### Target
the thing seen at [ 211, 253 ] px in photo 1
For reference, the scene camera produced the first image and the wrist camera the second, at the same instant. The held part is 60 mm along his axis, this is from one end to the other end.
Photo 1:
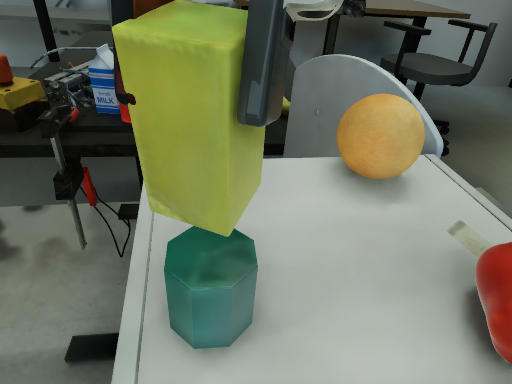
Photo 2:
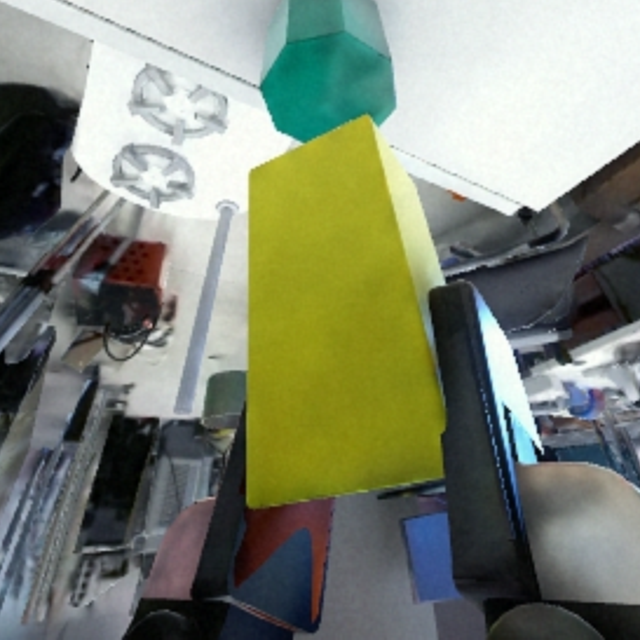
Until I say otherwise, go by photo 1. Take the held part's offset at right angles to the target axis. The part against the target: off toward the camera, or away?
toward the camera
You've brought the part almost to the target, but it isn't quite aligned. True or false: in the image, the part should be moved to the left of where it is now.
False
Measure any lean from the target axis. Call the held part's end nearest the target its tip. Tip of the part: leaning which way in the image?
Right
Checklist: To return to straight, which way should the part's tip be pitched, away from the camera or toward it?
The tip should be pitched 7° toward the camera.
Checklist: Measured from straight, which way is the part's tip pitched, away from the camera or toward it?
The tip is pitched 7° away from the camera.
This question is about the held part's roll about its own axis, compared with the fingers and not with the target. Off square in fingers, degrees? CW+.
+5°
